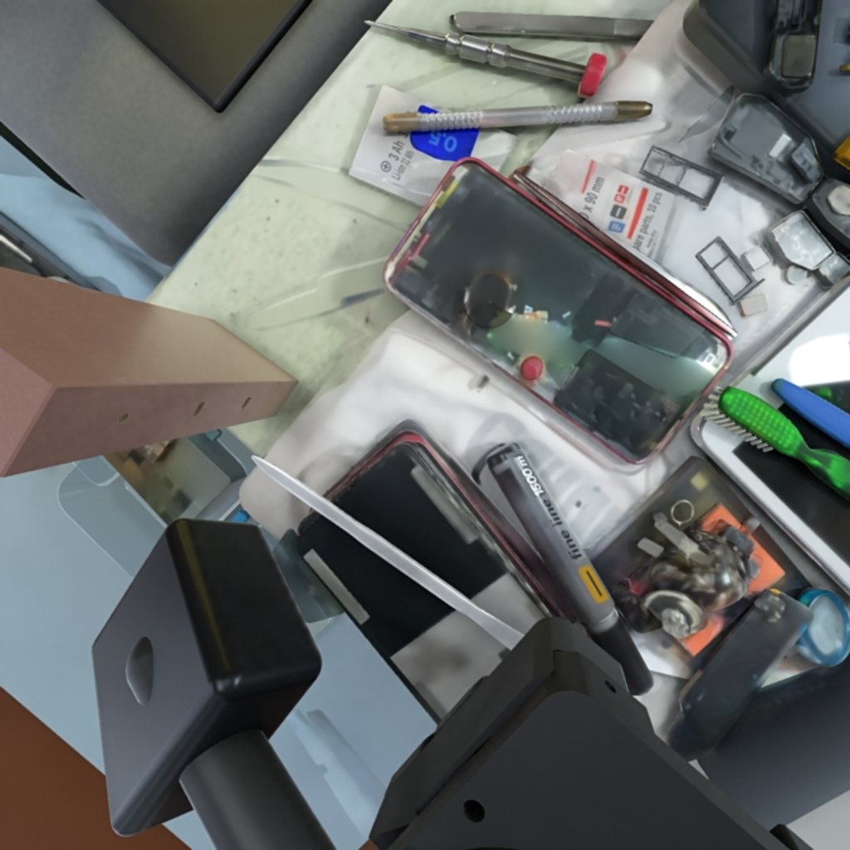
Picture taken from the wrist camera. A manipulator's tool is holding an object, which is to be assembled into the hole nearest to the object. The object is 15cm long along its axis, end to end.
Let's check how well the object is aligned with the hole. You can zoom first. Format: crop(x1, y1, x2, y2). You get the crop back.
crop(180, 370, 330, 520)
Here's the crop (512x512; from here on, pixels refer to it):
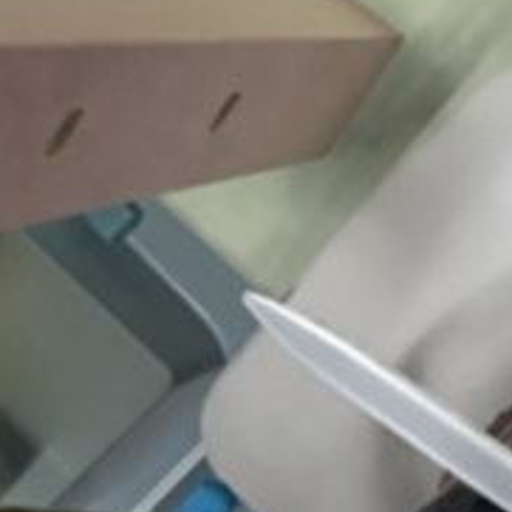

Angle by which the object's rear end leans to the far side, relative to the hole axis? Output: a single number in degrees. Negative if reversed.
5

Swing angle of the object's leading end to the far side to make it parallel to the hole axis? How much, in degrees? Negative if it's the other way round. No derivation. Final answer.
5

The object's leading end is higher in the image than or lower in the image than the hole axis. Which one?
Lower

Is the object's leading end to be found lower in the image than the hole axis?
Yes

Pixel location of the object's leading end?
[244, 294]

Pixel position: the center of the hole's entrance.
[64, 132]

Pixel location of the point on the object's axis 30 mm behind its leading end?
[471, 454]

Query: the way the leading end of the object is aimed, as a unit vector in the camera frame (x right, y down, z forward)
[-0.80, -0.59, -0.10]

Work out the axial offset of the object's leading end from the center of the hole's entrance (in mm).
26.2 mm

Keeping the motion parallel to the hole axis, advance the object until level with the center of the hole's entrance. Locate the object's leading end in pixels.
[46, 152]

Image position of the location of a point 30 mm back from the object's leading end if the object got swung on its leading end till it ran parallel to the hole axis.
[469, 455]
